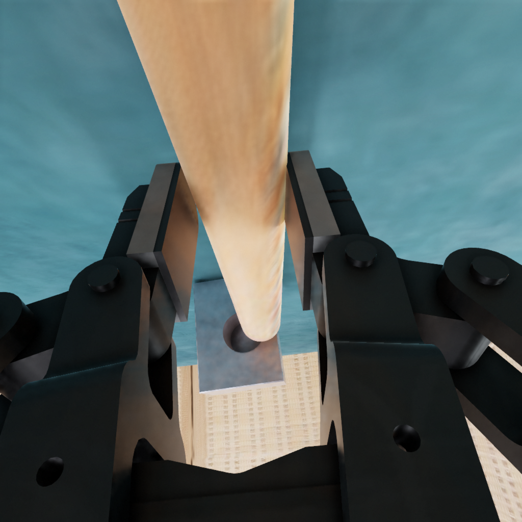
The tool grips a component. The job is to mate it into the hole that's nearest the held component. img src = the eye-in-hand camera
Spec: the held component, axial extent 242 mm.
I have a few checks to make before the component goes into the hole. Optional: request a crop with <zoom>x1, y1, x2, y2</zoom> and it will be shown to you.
<zoom>220, 260, 340, 380</zoom>
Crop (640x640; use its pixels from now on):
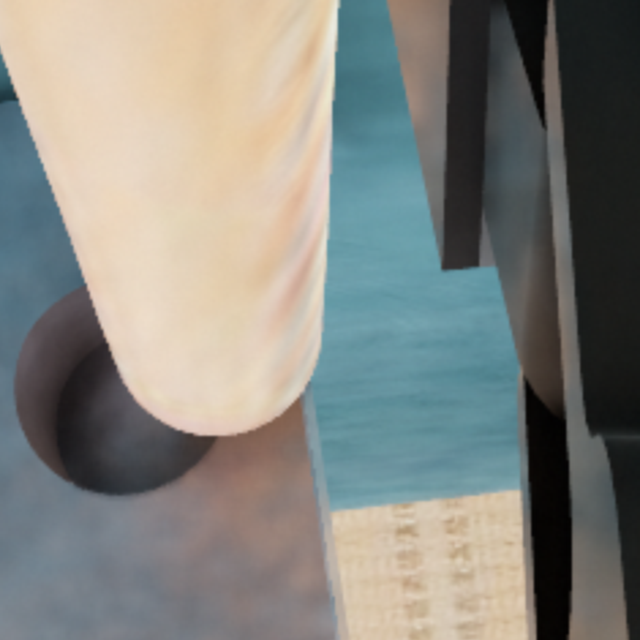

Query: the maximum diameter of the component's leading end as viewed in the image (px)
208 px

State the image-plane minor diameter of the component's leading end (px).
200 px

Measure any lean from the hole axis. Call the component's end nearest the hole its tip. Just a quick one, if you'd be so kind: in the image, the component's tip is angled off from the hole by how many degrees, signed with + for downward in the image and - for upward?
+1.5°

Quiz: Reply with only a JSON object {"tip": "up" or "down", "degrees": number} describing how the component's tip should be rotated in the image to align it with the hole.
{"tip": "up", "degrees": 1.5}

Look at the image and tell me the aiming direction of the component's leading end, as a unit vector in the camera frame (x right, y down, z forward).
[0.04, 0.41, 0.91]

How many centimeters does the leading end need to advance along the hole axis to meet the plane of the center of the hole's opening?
Can't tell exactly from nearly end-on: roughly 0.00 to 2.20 cm. A look from the side would settle it.

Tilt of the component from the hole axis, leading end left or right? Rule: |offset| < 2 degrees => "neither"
left

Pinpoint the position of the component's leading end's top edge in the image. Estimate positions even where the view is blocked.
(217, 233)

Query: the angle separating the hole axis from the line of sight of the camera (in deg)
14.4 degrees

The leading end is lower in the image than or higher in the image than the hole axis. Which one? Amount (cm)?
higher, 0.53 cm

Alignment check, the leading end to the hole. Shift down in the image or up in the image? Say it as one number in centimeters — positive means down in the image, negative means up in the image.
0.53

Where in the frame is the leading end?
(217, 333)

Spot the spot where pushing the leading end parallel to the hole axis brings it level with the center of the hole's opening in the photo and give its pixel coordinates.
(218, 337)

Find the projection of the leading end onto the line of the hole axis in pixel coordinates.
(120, 377)

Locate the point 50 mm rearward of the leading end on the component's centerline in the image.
(196, 208)

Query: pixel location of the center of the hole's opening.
(123, 381)
